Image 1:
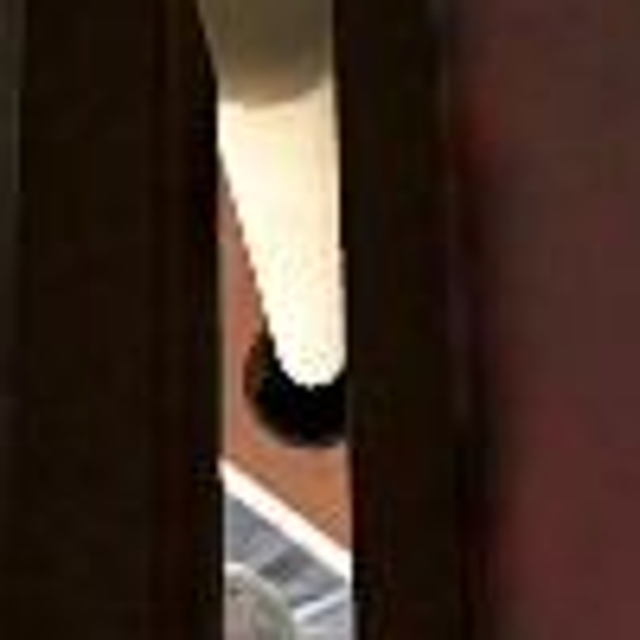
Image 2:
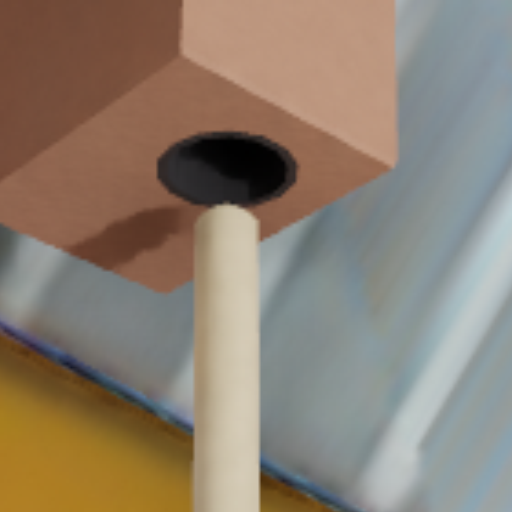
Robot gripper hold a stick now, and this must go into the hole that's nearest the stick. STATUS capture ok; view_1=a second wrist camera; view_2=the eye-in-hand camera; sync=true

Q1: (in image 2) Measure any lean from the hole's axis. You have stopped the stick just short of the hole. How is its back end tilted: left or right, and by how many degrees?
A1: Right, 2°
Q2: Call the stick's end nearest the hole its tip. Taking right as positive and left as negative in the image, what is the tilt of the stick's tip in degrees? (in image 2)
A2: -2°
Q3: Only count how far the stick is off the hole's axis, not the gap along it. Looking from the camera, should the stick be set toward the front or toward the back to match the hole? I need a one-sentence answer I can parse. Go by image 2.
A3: It should be set toward the front.
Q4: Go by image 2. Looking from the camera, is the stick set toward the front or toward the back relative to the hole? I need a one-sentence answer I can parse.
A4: It is set toward the back.
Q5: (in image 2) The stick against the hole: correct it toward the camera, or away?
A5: toward the camera
